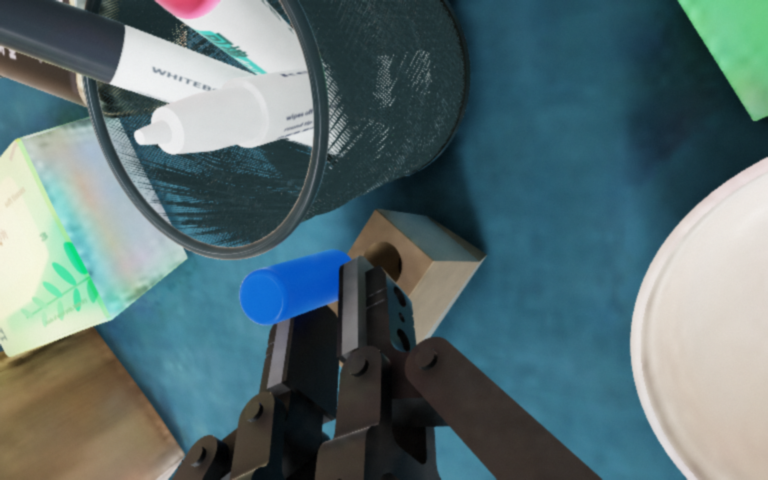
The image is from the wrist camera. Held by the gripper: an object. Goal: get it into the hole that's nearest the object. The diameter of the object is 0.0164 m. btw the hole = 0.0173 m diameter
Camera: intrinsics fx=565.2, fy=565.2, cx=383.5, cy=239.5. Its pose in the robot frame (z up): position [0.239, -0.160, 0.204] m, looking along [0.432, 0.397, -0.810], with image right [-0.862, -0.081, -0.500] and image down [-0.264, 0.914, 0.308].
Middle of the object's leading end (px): [333, 274]
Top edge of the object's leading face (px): [332, 249]
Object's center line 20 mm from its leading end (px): [303, 284]
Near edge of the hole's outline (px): [401, 265]
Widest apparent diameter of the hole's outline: 48 px
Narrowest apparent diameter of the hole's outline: 40 px
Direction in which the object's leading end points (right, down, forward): [0.35, -0.08, 0.93]
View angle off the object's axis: 27°
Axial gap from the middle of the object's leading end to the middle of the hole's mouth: 26.5 mm
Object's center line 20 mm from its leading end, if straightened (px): [290, 275]

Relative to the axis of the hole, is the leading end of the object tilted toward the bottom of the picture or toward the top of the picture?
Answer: Up

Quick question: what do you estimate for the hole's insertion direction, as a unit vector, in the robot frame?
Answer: [-0.13, 0.32, -0.94]

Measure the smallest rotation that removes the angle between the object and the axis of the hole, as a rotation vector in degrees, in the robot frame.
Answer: [3, 14, 4]

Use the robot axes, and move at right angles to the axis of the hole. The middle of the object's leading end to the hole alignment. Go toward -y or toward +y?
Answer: -y

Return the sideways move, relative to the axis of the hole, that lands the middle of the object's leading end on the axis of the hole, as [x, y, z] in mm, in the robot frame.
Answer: [0.4, -2.8, -1.0]

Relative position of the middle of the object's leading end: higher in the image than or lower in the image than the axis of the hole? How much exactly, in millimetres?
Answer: 2.9 mm lower

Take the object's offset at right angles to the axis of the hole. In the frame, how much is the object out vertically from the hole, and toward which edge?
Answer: 2.9 mm, toward the bottom edge

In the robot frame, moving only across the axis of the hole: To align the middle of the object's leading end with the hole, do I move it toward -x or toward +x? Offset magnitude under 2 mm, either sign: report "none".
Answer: none

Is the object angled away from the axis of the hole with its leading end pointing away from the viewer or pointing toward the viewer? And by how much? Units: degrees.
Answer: 13° away
